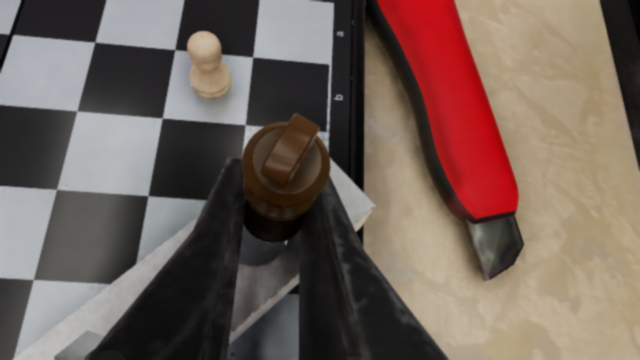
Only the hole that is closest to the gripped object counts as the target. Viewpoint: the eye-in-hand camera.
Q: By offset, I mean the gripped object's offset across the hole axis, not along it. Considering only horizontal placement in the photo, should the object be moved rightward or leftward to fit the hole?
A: It should be moved leftward.
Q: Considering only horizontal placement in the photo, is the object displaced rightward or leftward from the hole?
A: It's displaced rightward.
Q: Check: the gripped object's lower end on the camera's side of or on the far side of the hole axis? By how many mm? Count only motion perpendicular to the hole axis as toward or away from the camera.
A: Far side, 2.9 mm
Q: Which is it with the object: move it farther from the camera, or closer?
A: Move it closer to the camera, 2.9 mm.
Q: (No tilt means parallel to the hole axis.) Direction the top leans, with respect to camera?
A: Toward the camera.
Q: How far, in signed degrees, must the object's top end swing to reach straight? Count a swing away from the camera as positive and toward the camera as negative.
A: +5°
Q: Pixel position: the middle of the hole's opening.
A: [254, 233]
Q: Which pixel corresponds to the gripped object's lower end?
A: [273, 212]
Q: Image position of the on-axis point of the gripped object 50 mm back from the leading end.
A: [289, 152]
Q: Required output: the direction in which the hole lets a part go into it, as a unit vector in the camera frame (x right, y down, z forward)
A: [-0.10, 0.36, 0.93]
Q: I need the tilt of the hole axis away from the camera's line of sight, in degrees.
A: 15 degrees
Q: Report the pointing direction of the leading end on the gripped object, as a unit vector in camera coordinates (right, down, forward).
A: [-0.15, 0.28, 0.95]
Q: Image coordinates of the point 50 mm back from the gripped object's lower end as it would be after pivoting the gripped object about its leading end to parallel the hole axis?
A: [275, 132]
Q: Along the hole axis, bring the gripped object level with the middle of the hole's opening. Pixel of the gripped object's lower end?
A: [272, 222]
